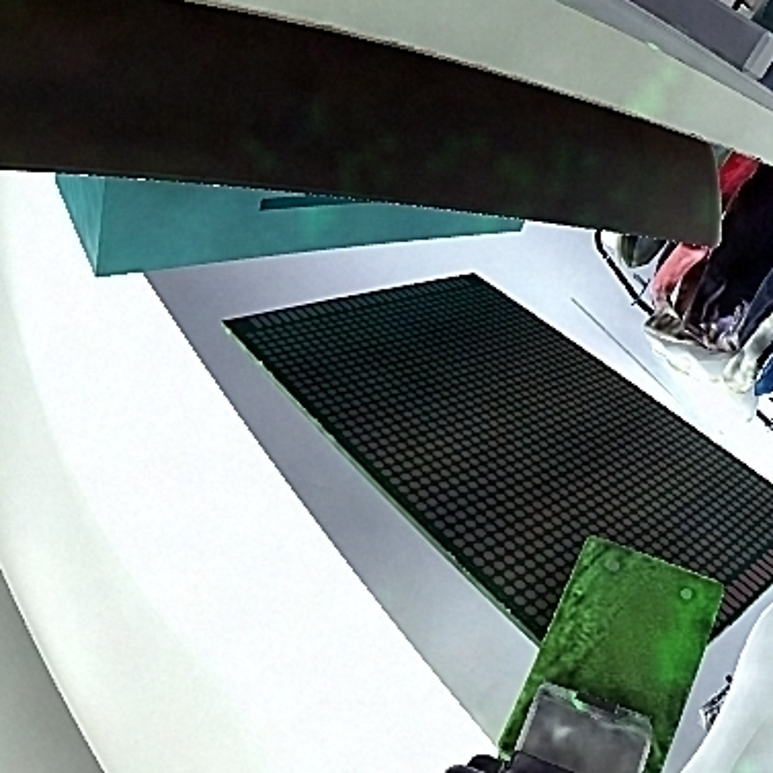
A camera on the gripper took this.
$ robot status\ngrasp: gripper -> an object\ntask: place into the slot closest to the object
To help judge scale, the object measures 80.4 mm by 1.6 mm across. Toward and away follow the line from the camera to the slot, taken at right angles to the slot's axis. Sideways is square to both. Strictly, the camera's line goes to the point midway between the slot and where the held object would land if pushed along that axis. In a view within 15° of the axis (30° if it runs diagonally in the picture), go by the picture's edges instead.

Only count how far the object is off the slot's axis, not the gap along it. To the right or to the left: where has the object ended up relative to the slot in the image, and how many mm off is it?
To the left, 22.7 mm

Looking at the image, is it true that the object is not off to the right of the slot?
Yes

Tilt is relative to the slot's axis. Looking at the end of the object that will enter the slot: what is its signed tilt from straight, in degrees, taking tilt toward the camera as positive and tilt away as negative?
-5°

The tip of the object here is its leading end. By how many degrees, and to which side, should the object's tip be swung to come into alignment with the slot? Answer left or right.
10 degrees, right

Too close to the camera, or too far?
Too close.

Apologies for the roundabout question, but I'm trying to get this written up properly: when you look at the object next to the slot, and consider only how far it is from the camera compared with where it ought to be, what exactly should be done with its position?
Move it farther from the camera
